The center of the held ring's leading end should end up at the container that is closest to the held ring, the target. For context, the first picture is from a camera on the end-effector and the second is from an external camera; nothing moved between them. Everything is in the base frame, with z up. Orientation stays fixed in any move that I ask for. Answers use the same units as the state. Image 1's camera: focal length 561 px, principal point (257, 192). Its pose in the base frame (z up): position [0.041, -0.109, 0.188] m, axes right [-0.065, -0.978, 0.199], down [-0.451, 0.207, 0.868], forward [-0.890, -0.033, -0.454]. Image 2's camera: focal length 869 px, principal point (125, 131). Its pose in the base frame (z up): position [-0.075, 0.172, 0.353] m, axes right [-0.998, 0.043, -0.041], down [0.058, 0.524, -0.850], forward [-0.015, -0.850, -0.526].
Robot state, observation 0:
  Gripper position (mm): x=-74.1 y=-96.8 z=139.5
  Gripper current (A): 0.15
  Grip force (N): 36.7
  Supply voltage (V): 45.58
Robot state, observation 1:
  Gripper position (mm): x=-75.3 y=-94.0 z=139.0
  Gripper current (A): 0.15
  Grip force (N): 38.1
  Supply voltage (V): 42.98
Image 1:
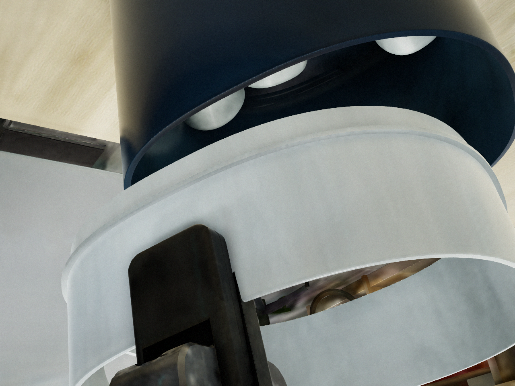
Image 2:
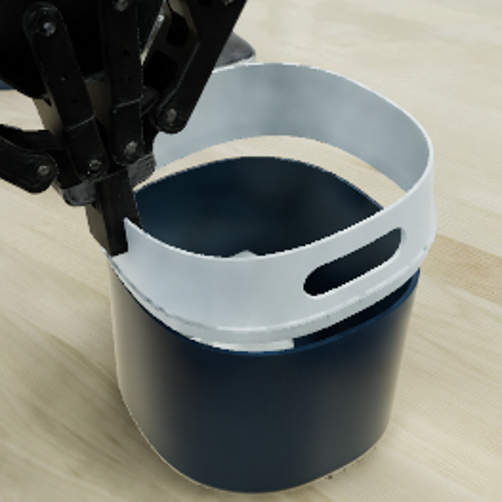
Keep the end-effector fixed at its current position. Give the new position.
x=-75.3 y=-94.0 z=139.0
